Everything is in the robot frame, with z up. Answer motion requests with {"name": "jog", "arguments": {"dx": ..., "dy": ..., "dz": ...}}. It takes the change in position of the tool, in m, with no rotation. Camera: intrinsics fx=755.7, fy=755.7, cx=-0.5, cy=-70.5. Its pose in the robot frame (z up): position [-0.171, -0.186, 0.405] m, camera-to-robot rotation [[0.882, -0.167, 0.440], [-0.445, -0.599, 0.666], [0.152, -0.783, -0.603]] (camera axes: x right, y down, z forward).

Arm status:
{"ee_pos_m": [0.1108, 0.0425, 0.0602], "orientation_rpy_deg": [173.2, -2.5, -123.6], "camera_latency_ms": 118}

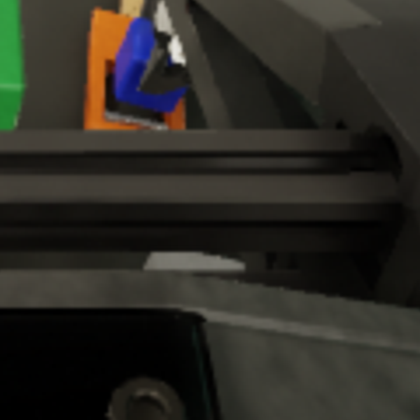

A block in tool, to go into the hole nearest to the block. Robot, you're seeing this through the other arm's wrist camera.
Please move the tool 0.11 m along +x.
{"name": "jog", "arguments": {"dx": 0.1100, "dy": 0.0000, "dz": 0.0000}}
